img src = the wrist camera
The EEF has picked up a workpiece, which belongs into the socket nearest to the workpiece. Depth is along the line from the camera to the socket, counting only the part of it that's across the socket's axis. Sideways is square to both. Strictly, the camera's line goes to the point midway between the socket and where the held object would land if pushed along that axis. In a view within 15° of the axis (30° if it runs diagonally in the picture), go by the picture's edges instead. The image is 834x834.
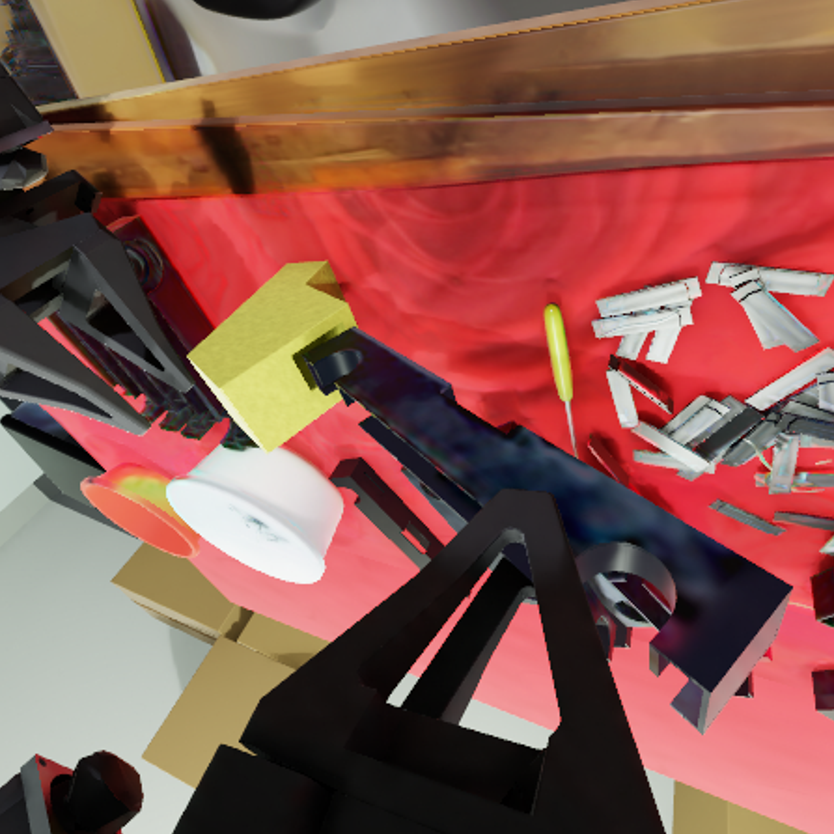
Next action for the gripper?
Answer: Tilt the workpiece's back end 3° toward the top of the picture and 4° further from the camera, pivoting on its leading end. Twist it 2° anticlockwise, as seen from its back end. Shift the workpiece 0.002 m toward the bottom of the picture and 0.003 m nearer to the camera. Then guide it straight in.
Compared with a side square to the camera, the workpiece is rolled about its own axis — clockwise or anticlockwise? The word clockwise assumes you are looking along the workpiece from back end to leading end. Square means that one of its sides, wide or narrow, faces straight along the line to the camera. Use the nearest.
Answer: clockwise
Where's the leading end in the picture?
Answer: (336, 358)
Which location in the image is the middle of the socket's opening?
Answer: (326, 356)
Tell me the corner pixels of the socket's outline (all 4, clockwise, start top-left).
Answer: (290, 355), (342, 321), (359, 357), (311, 391)
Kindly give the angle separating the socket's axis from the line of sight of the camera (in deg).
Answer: 35
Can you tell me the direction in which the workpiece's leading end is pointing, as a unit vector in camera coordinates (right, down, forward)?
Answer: [-0.58, -0.37, 0.72]
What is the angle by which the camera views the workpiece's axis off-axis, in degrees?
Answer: 32
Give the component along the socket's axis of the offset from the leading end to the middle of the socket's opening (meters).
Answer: 0.003
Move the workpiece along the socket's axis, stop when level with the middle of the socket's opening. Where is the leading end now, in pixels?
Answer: (333, 356)
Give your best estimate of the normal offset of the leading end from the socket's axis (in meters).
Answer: 0.004
